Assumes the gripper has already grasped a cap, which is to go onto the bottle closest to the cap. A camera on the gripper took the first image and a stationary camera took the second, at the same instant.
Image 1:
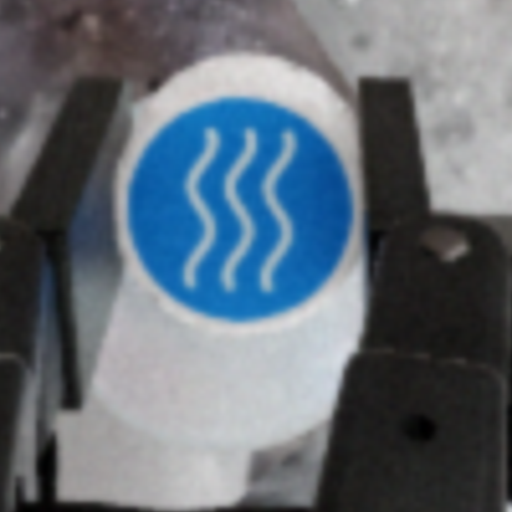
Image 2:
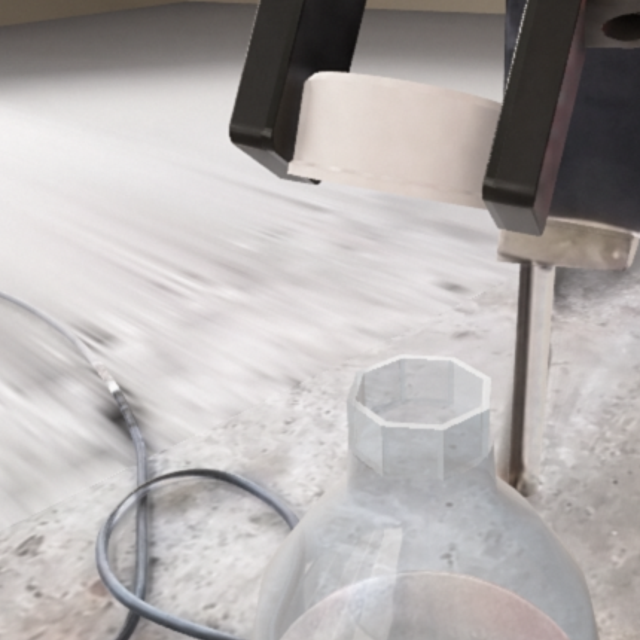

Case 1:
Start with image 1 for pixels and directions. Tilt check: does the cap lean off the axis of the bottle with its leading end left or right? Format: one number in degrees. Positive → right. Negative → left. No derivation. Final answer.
5
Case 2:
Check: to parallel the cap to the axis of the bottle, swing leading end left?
Yes
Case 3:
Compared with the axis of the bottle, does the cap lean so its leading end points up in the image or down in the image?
Up
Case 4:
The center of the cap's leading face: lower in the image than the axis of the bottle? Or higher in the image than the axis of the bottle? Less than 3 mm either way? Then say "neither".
Higher
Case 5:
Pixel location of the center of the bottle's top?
(235, 253)
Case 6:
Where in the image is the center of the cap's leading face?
(246, 176)
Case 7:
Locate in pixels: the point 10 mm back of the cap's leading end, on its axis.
(240, 199)
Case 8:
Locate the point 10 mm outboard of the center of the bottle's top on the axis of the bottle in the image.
(236, 253)
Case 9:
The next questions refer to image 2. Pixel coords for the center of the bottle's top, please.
(420, 389)
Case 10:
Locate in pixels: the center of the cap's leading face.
(397, 192)
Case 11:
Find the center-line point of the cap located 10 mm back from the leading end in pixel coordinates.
(409, 122)
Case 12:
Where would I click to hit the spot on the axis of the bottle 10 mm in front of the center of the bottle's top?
(419, 338)
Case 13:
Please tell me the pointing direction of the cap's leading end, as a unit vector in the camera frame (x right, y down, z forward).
[-0.17, 0.97, 0.17]
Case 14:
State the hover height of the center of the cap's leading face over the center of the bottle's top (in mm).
38.3
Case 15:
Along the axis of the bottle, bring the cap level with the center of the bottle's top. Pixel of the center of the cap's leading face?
(400, 415)
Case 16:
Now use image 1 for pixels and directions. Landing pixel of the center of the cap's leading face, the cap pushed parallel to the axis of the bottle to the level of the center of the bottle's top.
(239, 192)
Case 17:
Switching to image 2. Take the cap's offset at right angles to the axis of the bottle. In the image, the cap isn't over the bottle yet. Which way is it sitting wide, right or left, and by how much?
Left, 3.3 mm
